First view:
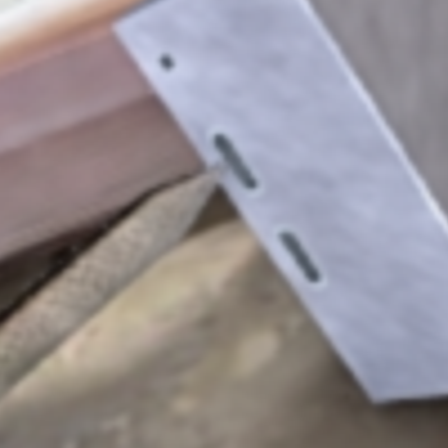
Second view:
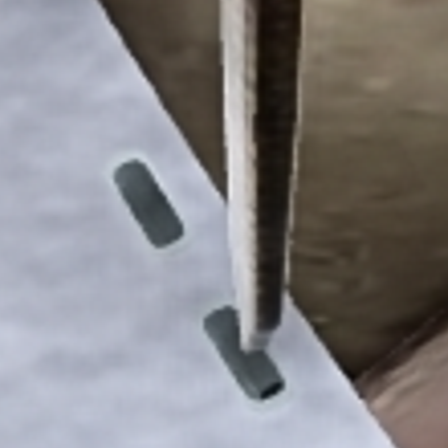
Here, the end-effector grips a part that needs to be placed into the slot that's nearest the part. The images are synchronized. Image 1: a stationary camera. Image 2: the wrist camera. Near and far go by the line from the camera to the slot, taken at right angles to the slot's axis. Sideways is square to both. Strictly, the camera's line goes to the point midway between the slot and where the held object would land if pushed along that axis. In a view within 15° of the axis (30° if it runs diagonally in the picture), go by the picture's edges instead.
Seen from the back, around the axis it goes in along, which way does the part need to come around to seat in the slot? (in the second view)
Counterclockwise

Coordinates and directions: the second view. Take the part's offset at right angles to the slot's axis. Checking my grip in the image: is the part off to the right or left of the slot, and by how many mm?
Right, 1.4 mm

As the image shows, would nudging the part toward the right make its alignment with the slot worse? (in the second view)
Yes

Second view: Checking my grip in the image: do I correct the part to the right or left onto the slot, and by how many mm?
Left, 1.4 mm

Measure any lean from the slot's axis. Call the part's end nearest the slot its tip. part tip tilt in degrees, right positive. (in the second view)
-15

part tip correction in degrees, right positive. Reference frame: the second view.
15
